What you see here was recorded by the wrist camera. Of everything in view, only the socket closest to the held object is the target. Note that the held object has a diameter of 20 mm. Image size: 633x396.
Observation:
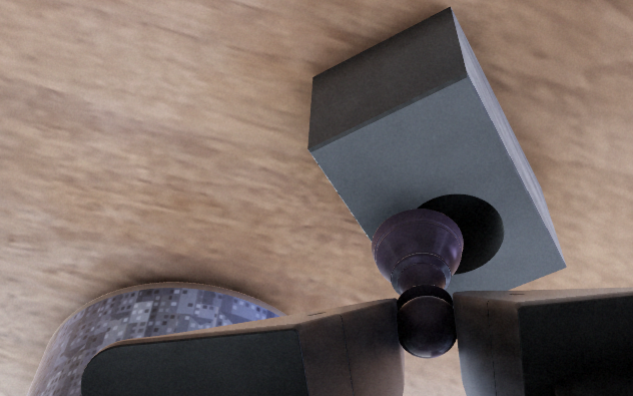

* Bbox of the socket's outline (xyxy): [401, 194, 504, 274]
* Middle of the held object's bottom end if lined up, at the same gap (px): (456, 255)
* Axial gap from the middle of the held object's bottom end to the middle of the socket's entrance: 7.1 mm
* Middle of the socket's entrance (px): (452, 235)
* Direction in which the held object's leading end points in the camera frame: [0.00, -0.61, 0.80]
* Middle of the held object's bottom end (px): (417, 245)
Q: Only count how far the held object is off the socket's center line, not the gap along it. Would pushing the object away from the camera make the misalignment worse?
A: No
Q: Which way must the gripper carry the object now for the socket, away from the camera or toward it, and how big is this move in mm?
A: Away from the camera, 4.3 mm.
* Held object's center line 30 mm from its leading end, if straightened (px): (427, 344)
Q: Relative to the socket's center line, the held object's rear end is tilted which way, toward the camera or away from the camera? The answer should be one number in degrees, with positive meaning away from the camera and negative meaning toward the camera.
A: -0.5
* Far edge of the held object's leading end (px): (422, 280)
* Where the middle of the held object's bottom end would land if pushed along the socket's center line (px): (415, 225)
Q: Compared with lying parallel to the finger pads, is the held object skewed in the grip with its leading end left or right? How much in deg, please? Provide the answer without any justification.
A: Left, 2.1°
